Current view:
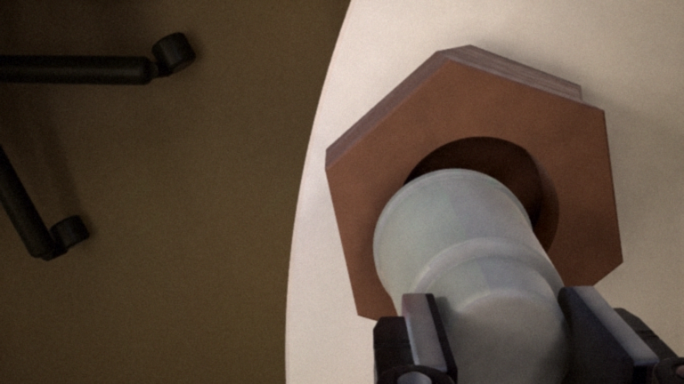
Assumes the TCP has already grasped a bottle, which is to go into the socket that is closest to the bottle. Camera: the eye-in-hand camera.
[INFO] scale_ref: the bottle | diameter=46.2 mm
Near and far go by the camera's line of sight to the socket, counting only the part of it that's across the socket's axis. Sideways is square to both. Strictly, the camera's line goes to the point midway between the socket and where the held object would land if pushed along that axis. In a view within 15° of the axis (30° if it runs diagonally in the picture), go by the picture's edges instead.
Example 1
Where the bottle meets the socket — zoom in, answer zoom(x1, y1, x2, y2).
zoom(334, 30, 684, 380)
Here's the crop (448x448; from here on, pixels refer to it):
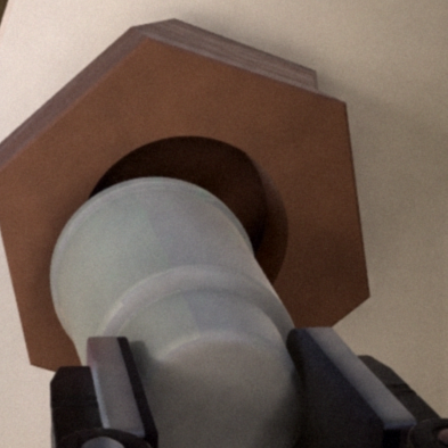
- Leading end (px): (150, 273)
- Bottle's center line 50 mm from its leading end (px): (193, 363)
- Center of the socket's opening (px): (183, 238)
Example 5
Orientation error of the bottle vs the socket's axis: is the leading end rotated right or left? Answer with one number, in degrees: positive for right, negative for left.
0
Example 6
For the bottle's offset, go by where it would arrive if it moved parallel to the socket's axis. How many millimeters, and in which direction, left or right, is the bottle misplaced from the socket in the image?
10.4 mm, left
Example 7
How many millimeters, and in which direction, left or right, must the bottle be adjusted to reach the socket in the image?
10.4 mm, right
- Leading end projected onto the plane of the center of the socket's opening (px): (147, 268)
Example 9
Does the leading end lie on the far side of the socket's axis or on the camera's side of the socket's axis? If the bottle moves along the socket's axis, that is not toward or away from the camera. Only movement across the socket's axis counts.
Far side
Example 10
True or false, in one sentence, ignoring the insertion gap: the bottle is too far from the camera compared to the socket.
True, it is too far from the camera.
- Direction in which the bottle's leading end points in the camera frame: [-0.02, -0.26, 0.97]
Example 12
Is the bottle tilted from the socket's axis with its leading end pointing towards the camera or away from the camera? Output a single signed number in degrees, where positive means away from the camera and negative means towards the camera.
0
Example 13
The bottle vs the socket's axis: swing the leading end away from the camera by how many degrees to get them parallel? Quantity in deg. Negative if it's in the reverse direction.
0
